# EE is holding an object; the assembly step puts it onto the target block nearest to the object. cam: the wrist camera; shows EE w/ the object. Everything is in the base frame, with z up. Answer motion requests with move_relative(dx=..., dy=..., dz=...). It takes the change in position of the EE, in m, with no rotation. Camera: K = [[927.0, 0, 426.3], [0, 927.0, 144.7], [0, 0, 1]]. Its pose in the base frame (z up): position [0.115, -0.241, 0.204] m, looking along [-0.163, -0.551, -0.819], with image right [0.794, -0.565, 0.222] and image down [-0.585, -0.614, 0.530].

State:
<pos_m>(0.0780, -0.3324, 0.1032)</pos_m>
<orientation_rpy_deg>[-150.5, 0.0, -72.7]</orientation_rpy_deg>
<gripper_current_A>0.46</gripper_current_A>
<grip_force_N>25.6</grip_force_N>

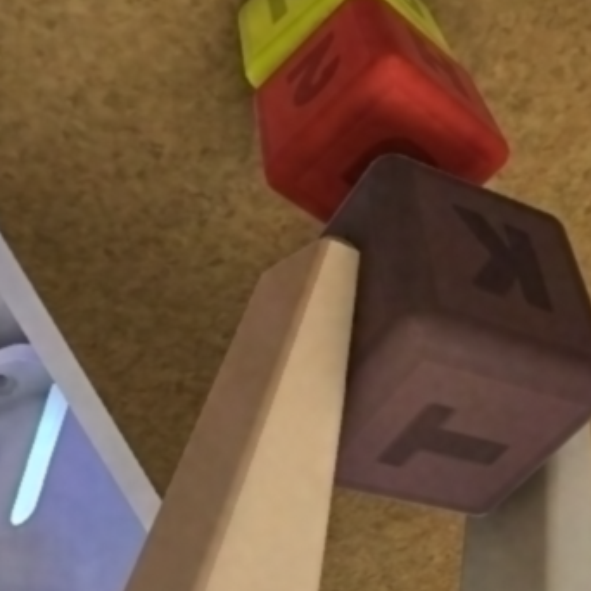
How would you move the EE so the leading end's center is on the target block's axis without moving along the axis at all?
move_relative(dx=-0.0003, dy=-0.0016, dz=0.0000)
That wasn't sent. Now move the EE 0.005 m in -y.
move_relative(dx=0.0000, dy=-0.0050, dz=0.0000)
